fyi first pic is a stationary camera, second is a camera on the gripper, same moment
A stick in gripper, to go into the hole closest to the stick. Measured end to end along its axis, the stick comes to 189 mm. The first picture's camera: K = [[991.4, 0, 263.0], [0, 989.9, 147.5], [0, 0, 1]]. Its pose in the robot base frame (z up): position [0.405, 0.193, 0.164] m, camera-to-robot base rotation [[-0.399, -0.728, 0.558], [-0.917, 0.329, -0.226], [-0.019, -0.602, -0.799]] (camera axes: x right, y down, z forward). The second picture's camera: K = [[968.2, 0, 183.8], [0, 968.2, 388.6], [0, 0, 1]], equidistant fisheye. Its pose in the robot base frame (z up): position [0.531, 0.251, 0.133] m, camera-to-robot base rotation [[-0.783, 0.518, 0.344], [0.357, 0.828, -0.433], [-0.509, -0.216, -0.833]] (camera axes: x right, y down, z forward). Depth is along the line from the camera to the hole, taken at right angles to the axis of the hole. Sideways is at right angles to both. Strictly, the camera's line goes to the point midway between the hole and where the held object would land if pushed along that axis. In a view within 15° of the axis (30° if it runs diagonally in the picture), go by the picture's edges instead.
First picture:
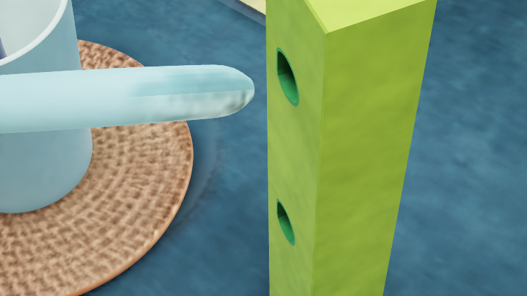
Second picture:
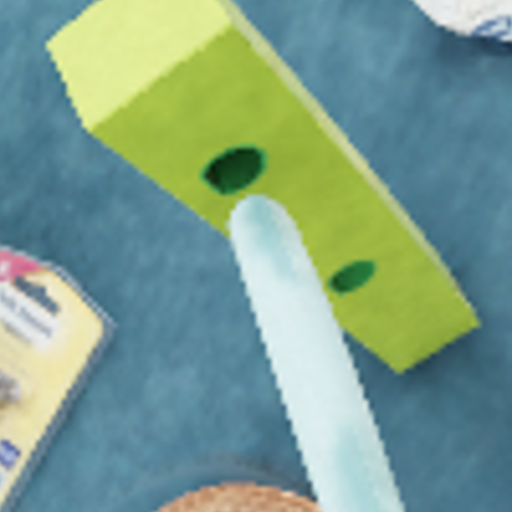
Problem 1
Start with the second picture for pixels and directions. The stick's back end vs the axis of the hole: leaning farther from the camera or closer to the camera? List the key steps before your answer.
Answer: If it were straight, the stick would be seen about 56° from end-on
It's seen about 35° from end-on
Its back end leans 56 - 35 = 21° closer to the camera, so its leading end points farther from the camera
Answer: Closer

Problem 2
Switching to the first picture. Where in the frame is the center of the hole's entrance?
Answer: [286, 76]

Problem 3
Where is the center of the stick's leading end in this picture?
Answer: [248, 89]

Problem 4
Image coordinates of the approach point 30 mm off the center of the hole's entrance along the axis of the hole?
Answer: [186, 111]

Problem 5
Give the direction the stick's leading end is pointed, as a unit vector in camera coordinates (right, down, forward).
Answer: [0.85, -0.08, 0.52]

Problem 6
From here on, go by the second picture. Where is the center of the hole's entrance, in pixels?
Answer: [233, 171]

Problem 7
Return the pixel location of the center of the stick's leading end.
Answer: [252, 208]

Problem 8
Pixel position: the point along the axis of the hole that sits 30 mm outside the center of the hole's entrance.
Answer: [287, 270]

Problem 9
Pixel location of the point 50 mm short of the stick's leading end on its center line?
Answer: [304, 351]

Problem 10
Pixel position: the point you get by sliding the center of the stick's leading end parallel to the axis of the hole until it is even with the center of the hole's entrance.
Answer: [233, 172]

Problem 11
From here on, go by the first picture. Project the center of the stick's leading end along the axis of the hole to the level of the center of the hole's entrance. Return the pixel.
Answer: [285, 76]

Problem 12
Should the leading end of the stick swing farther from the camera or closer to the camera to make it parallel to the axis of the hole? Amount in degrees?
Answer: Closer, 18°

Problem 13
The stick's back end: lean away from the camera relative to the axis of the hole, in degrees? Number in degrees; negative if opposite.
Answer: -18
